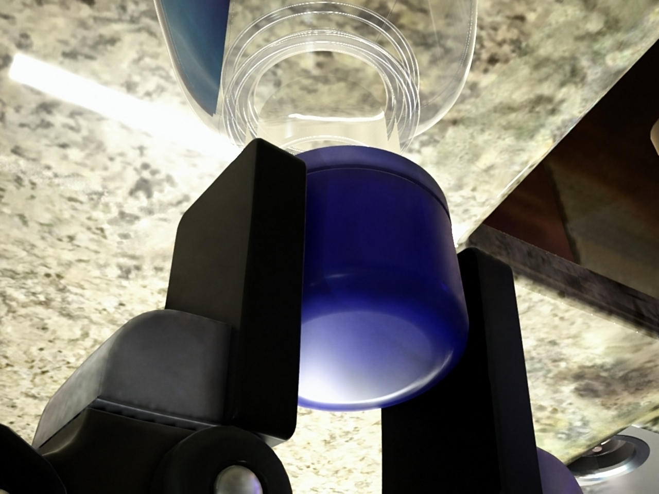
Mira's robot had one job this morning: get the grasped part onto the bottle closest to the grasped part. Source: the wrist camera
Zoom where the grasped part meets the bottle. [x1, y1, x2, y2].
[140, 20, 540, 420]
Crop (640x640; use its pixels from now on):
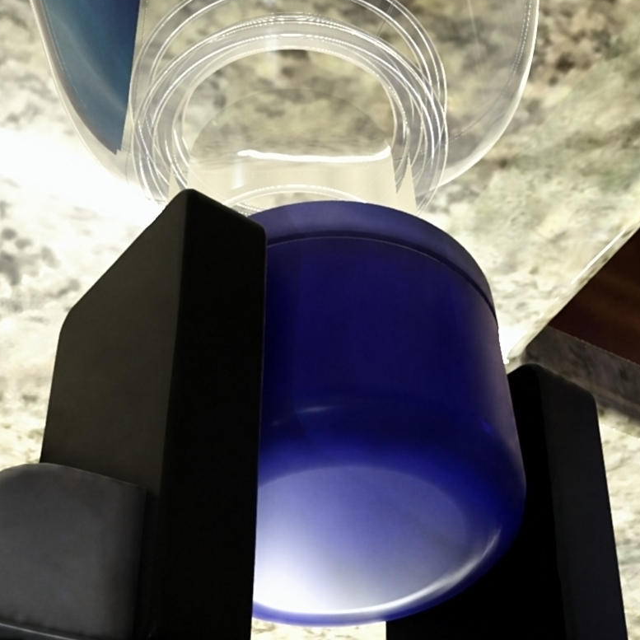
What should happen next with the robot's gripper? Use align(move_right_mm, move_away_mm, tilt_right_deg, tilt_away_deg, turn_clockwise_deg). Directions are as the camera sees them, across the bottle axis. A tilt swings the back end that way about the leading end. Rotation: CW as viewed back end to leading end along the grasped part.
align(-2.6, 2.1, -1, 0, 0)
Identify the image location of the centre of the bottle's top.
[293, 279]
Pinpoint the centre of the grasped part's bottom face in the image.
[323, 329]
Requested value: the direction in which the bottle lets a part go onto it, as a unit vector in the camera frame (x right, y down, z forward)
[-0.03, -0.73, 0.68]
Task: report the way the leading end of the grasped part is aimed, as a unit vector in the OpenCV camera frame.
[-0.04, -0.74, 0.68]
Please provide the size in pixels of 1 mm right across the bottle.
10.3
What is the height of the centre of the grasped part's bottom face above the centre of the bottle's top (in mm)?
8.9
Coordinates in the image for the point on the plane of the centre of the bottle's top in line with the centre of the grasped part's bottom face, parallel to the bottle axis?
[320, 262]
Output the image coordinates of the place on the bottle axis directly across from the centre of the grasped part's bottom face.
[295, 345]
